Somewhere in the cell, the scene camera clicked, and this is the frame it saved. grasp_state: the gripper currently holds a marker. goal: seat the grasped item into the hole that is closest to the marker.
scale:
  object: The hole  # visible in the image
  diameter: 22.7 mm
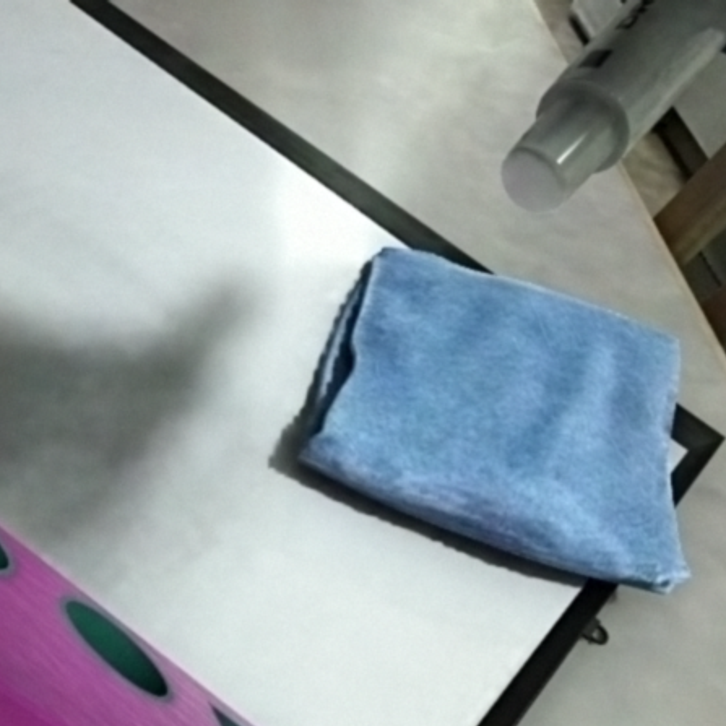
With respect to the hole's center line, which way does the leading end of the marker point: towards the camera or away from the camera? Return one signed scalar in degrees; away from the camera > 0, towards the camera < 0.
-1
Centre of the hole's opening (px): (117, 647)
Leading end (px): (529, 185)
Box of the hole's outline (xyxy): [65, 600, 167, 696]
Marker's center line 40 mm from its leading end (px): (671, 28)
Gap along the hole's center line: 107.7 mm
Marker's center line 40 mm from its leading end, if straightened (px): (678, 26)
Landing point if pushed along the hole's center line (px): (106, 636)
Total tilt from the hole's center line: 2 deg
